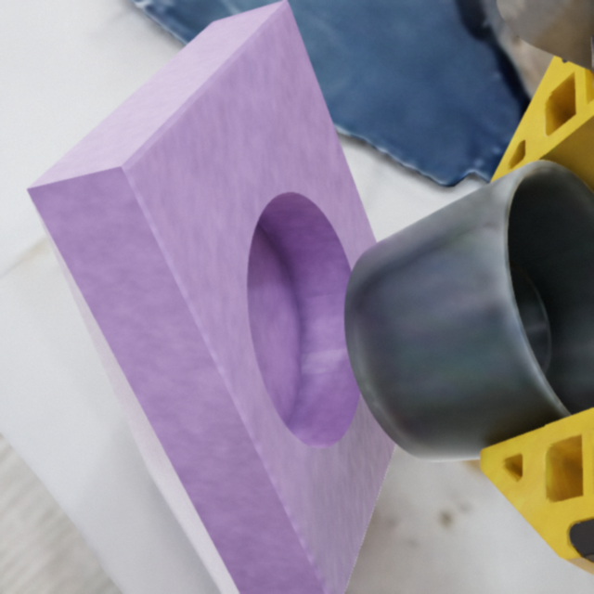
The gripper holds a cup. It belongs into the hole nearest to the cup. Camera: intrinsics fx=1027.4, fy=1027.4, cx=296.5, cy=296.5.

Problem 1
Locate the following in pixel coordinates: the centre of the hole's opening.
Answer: [311, 318]

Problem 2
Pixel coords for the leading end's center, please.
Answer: [413, 350]

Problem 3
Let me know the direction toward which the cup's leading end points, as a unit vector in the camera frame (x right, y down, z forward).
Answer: [-0.72, 0.26, 0.64]

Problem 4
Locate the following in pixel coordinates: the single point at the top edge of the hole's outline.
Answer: [294, 192]

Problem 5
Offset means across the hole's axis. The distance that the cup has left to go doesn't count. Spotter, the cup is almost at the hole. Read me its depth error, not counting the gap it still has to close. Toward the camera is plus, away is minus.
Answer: -11 mm

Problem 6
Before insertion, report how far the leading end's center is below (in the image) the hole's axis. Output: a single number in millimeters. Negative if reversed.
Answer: +10

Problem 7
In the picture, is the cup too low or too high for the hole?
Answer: It's too low in the picture.

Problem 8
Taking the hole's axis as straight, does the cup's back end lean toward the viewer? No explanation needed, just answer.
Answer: yes

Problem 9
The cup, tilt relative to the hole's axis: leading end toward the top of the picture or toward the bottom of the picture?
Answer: down

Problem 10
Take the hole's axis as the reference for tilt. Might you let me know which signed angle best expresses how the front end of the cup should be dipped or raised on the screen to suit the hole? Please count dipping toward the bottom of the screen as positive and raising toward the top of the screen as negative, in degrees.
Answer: -8°

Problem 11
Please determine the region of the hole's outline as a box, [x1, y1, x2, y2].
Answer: [246, 192, 363, 447]

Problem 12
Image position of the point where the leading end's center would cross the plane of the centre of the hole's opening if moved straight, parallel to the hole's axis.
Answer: [337, 359]

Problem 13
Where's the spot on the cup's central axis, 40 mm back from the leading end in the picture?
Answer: [570, 304]

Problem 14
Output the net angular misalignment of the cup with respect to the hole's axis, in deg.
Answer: 16°
